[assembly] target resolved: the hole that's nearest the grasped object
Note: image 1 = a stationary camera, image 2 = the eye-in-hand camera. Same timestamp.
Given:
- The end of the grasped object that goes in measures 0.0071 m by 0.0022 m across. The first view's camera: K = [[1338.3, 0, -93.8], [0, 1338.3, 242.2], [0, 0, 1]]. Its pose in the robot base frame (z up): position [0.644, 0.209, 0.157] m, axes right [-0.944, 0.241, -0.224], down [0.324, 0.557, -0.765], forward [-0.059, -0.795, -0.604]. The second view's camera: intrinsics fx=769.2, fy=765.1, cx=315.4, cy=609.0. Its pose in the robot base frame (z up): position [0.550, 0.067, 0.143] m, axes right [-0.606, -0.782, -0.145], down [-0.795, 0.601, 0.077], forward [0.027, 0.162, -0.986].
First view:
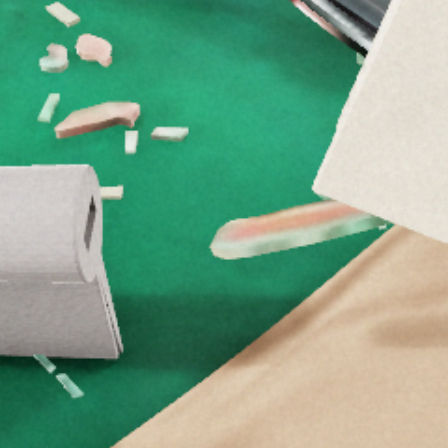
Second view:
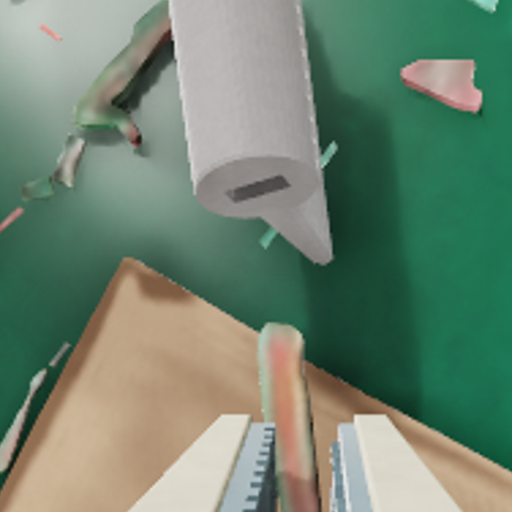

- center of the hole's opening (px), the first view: (90, 224)
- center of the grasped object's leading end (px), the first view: (212, 245)
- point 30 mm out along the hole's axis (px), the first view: (297, 223)
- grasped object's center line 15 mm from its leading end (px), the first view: (314, 222)
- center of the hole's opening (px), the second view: (257, 189)
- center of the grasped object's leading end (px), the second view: (276, 324)
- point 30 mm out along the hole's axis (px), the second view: (285, 401)
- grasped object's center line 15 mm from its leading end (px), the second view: (288, 417)
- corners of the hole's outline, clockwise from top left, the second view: (223, 192), (281, 174), (291, 186), (234, 203)
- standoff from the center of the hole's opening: 17.8 mm
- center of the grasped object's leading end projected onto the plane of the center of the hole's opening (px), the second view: (260, 201)
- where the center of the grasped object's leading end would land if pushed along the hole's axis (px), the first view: (93, 244)
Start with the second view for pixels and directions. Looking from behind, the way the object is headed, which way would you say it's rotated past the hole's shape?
Clockwise.
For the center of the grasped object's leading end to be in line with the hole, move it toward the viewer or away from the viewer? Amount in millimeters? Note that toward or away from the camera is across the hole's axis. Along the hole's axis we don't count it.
3.8 mm toward
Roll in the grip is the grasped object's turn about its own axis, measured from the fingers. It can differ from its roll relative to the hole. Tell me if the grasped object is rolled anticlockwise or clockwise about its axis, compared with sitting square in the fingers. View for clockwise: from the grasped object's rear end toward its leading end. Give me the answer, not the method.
anticlockwise
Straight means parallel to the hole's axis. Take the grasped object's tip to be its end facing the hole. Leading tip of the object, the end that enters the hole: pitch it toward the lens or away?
Toward the lens
